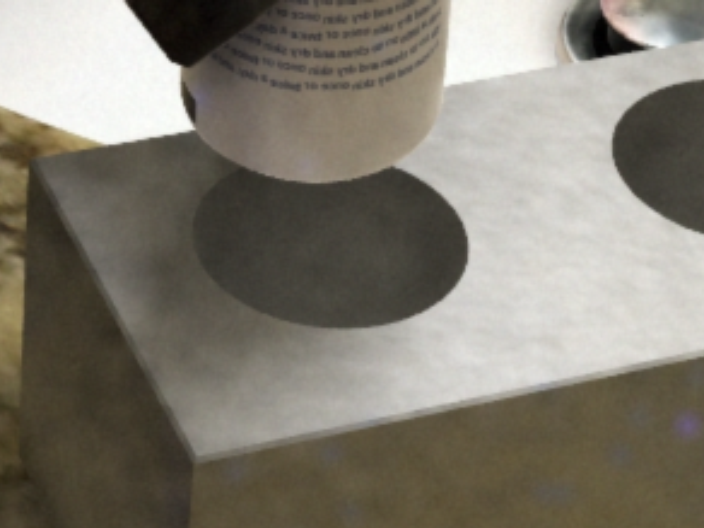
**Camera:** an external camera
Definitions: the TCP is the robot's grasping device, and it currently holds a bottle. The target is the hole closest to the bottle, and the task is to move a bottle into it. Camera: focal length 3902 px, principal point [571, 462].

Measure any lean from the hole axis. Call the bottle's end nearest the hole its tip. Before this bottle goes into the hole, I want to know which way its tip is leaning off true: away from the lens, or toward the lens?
Away from the lens
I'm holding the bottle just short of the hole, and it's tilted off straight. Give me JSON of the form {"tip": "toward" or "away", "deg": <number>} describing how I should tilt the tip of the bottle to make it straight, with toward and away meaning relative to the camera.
{"tip": "toward", "deg": 3}
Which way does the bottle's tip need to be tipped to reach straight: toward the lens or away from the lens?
Toward the lens, by 3°.
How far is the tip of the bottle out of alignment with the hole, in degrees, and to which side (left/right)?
2 degrees, right
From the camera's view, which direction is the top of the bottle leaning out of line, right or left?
Left
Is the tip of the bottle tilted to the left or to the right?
The tip is tilted to the right.
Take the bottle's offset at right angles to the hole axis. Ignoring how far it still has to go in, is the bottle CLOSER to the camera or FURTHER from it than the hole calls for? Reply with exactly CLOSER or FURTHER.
FURTHER
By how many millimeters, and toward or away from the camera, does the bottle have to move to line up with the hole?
4.3 mm toward the camera.
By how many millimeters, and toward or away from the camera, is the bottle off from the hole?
4.3 mm away from the camera.
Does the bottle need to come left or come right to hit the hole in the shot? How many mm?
Right, 4.7 mm
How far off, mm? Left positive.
4.7 mm
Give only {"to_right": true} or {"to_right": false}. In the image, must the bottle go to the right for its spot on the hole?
{"to_right": true}
